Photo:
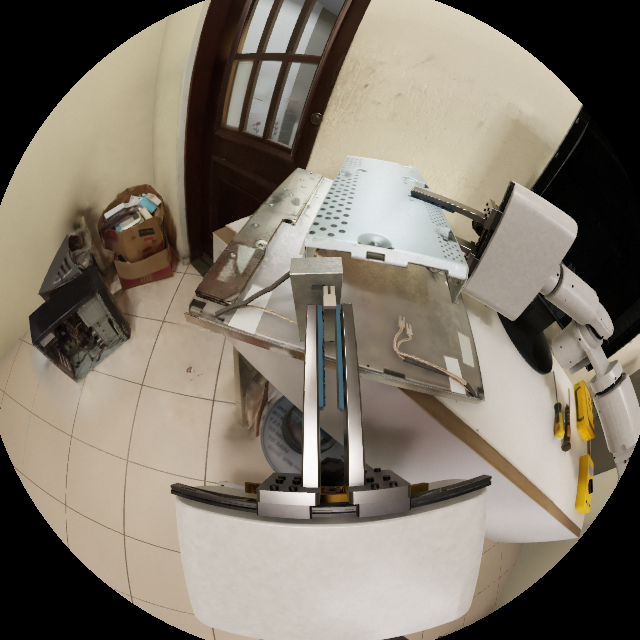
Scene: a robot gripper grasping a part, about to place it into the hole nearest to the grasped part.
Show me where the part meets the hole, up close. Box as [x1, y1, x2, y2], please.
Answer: [280, 250, 380, 350]
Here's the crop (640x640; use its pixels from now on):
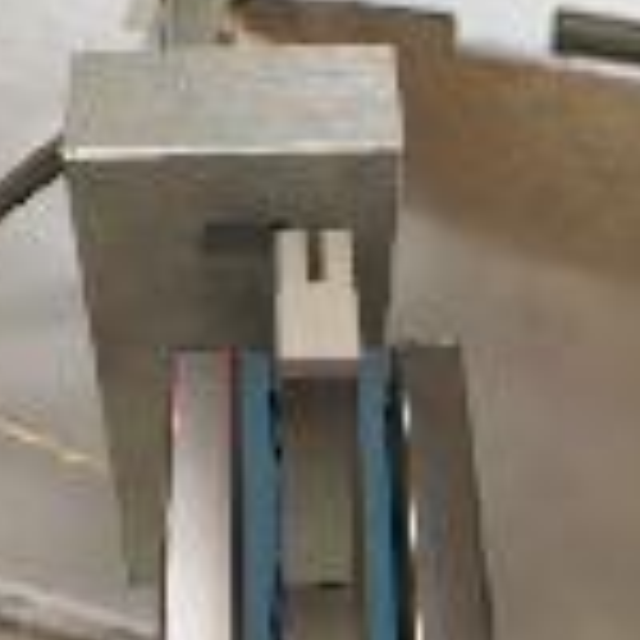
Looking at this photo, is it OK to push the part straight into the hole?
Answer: Not yet. Swing the part's tail end 5.5° closer to the camera, pivoting on its leading end. Move the part 5.9 mm left. Then push it straight in.
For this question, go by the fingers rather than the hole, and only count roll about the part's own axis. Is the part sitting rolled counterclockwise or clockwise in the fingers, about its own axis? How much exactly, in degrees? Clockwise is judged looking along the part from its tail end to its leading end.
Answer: Can't tell exactly from this view: probably between 19.0° clockwise and 11.0° counterclockwise. A closer look or another angle would help.
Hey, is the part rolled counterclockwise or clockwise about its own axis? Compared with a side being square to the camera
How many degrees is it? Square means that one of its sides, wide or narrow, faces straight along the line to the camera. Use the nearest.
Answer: Hard to tell from this view: probably between 16.0° clockwise and 13.0° counterclockwise. I'd look again from closer, or from another side.
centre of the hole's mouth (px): (244, 237)
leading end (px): (313, 239)
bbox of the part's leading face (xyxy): [277, 227, 349, 252]
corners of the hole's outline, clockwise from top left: (199, 222), (288, 220), (288, 252), (201, 255)
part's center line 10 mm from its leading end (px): (318, 336)
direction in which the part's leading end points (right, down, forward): [-0.02, -0.87, 0.49]
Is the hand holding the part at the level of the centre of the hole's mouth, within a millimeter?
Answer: yes
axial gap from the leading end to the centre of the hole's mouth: 0.7 mm
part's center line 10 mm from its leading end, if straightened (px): (319, 329)
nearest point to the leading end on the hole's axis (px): (244, 243)
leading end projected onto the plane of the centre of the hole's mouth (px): (313, 234)
